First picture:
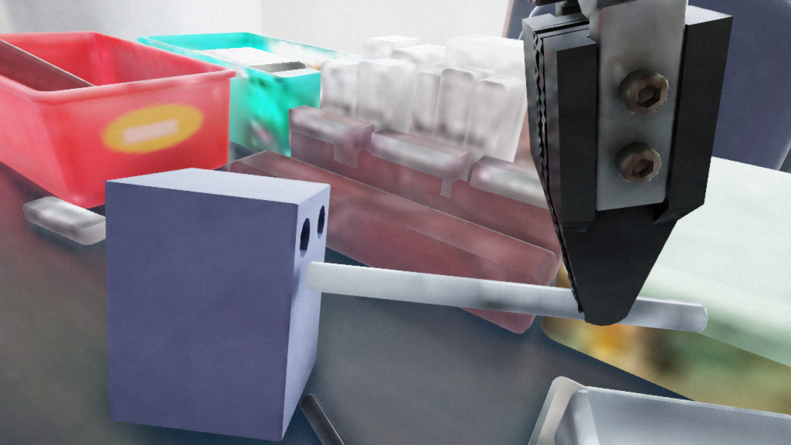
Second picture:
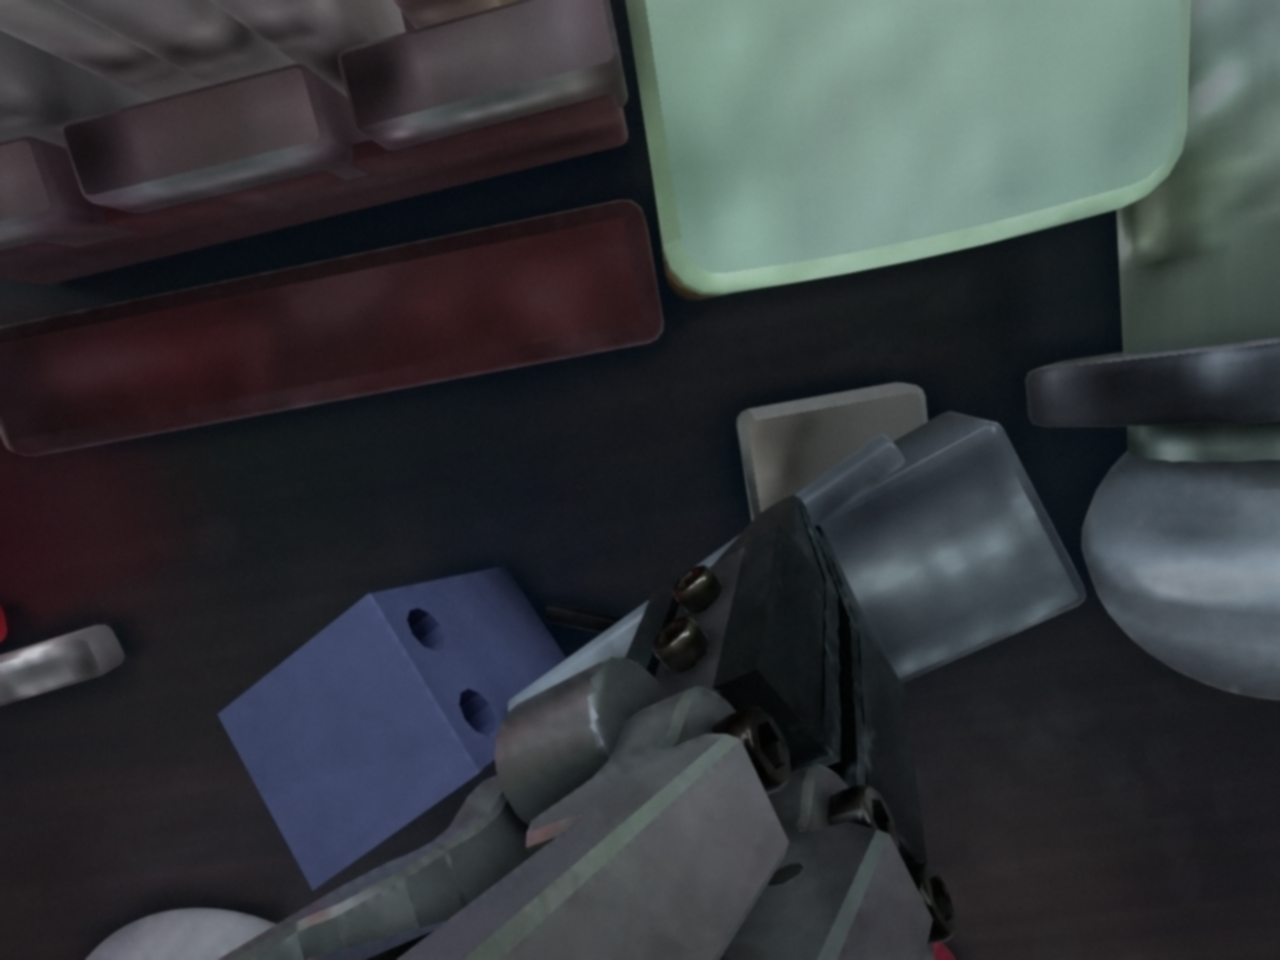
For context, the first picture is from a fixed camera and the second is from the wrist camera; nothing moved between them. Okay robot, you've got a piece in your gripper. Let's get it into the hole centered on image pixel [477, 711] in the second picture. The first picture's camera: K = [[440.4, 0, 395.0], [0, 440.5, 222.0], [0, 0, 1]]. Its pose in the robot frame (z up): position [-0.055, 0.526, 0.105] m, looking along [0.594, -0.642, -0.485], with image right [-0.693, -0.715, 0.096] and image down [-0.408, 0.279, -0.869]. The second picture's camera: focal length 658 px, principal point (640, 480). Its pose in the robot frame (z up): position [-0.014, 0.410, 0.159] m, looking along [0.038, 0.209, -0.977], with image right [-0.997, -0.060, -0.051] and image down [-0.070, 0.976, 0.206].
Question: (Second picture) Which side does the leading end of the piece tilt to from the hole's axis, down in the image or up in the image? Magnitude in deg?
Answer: 0°
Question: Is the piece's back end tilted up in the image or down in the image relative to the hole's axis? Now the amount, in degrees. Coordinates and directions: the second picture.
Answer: 0°
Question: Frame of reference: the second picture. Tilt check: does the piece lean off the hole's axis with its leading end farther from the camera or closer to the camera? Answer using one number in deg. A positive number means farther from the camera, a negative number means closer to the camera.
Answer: 1
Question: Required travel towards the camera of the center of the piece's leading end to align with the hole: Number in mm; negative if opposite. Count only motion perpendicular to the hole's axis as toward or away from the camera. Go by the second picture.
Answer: 7
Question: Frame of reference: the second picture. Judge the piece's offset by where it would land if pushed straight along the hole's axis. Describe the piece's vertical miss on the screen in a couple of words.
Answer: Too far down
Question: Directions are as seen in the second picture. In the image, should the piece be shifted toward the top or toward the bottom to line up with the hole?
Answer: Toward the top
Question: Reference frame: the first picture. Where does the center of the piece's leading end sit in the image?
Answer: (308, 275)
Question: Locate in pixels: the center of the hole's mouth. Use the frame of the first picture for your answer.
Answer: (305, 237)
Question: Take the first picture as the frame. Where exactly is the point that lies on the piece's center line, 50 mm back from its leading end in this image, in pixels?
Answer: (538, 300)
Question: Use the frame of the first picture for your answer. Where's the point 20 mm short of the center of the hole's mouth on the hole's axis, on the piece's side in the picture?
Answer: (393, 248)
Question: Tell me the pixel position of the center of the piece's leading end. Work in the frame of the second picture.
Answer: (517, 714)
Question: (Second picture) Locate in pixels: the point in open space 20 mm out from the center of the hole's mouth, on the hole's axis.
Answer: (561, 650)
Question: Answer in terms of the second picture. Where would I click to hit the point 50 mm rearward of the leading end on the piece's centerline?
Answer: (728, 564)
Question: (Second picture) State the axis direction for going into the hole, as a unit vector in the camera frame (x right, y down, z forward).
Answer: [-0.78, 0.60, 0.17]
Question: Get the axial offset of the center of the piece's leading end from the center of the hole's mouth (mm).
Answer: 2 mm
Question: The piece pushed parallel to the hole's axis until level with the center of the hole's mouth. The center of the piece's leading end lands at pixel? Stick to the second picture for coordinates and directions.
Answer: (508, 721)
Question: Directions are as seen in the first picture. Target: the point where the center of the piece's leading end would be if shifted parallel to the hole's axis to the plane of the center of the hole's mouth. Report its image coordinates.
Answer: (297, 274)
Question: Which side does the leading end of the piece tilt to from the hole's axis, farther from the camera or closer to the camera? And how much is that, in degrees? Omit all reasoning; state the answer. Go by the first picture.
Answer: Farther, 1°
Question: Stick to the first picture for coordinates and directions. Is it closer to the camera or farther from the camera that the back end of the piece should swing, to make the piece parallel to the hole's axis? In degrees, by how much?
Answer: Farther, 1°
